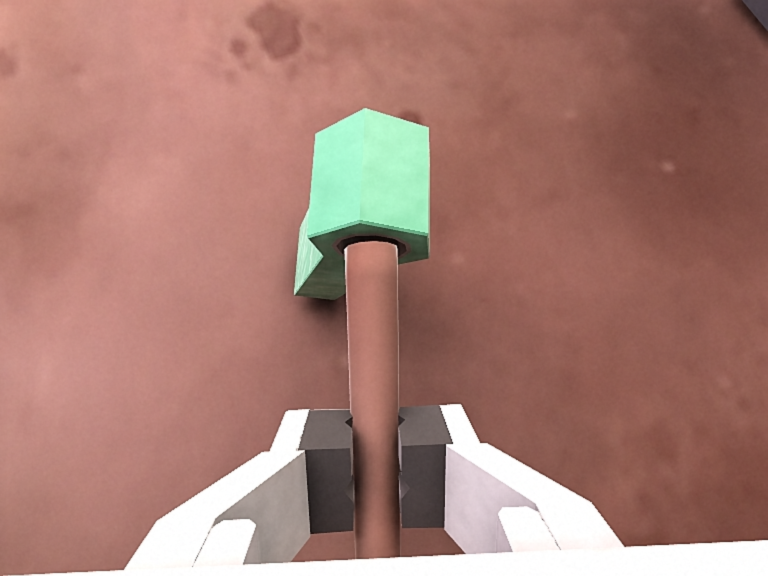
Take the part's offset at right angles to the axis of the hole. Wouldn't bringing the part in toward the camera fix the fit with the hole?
No
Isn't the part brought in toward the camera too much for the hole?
Yes
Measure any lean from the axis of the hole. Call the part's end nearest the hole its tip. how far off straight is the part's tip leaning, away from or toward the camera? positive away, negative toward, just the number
-4.0°
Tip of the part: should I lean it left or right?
Right.
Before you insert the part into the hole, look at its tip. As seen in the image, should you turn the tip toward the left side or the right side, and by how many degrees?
The right side, 3.9 degrees
